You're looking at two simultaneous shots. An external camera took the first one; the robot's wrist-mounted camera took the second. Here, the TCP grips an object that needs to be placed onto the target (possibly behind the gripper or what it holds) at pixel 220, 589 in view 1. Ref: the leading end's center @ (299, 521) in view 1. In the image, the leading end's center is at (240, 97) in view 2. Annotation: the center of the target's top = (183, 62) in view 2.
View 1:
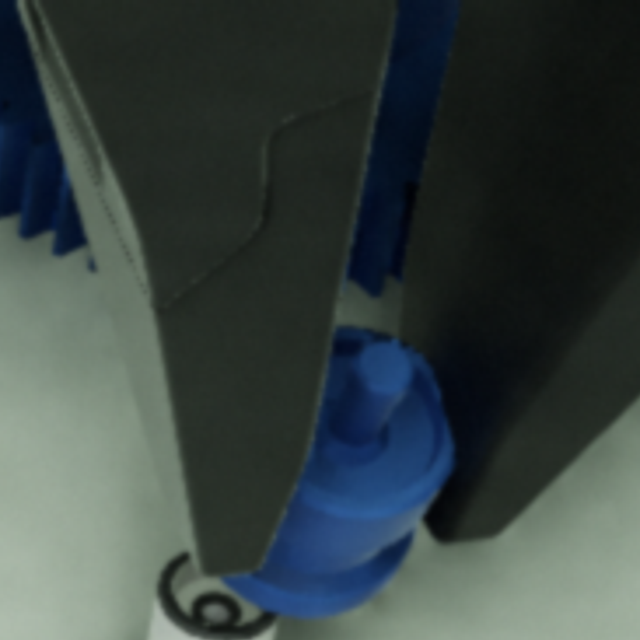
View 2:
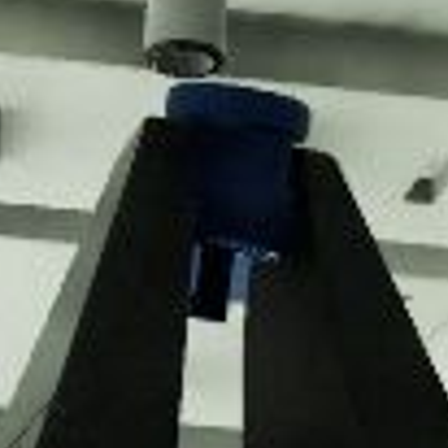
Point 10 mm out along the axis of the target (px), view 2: (178, 153)
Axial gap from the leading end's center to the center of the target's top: 4 mm
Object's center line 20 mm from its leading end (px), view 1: (372, 380)

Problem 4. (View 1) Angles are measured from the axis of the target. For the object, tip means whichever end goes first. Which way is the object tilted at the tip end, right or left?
Left

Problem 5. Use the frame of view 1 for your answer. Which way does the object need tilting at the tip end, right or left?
Right

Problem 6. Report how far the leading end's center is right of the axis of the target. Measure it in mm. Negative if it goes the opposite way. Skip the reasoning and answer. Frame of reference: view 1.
+4
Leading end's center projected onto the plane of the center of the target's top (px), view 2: (241, 65)
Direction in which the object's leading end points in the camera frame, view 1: [-0.07, 0.35, 0.93]

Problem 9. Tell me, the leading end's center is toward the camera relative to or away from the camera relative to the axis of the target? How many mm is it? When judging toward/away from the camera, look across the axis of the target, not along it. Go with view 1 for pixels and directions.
Away, 4 mm
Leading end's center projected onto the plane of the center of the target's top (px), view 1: (291, 556)

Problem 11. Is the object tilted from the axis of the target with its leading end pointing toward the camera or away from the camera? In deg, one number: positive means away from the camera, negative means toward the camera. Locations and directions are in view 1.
+15

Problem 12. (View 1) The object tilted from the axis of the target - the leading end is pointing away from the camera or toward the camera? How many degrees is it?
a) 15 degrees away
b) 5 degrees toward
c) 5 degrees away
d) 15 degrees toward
a
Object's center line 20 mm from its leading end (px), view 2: (210, 296)
